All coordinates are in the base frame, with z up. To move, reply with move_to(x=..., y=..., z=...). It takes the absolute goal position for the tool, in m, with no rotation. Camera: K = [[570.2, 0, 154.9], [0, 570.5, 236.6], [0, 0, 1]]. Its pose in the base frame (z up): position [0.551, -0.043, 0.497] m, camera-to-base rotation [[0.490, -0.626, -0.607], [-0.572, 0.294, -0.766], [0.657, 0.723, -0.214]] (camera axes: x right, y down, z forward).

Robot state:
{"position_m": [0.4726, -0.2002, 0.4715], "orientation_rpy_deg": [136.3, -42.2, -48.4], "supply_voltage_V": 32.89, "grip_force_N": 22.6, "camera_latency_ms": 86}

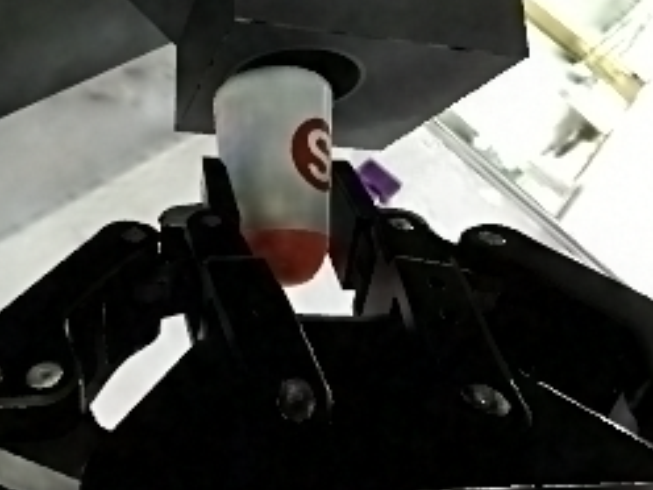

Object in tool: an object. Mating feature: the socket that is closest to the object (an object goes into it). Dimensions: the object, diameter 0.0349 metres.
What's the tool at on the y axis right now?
-0.2002
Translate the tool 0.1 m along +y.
move_to(x=0.4726, y=-0.1002, z=0.4715)
